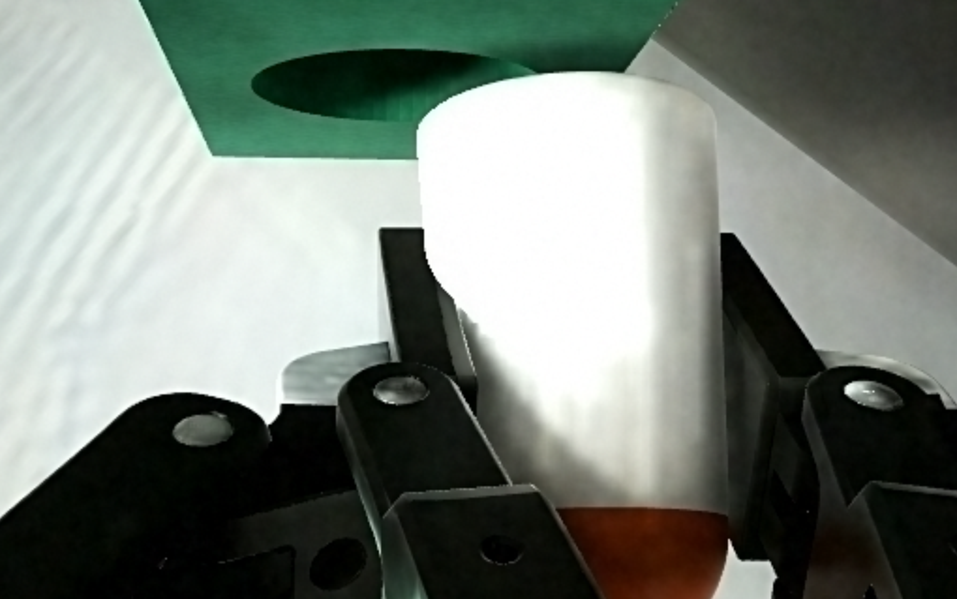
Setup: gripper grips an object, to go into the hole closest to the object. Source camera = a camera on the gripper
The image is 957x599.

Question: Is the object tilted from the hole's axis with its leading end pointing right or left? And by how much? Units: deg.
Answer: 2° left

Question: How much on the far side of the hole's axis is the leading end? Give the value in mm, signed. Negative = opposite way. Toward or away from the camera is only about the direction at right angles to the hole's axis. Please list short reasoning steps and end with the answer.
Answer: Leading end at (563, 126), hole at (397, 88)
Gap along the axis ≈ 4.9 mm
Pushed straight in, it lands at (563, 85)
Its miss has a component of 2.4 px closer to the camera
Scale that way ≈ 2.07 px/mm
Offset = 2.4 / 2.07 = 1.2 mm
Answer: -1.2

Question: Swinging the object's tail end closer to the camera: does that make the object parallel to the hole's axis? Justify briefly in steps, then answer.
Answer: If it were straight, the object would be seen about 77° from end-on
It's seen about 69° from end-on
Its tail end leans 77 - 69 = 8° closer to the camera, so its leading end points farther from the camera
Answer: no

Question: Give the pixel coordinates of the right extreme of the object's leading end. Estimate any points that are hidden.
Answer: (713, 120)

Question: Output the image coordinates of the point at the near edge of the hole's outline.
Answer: (388, 48)

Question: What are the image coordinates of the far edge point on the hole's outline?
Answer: (405, 121)

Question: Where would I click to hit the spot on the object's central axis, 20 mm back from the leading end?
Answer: (572, 292)

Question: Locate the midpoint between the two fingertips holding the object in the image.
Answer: (547, 304)

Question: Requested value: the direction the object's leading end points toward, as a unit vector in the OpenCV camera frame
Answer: [0.00, -0.95, 0.31]
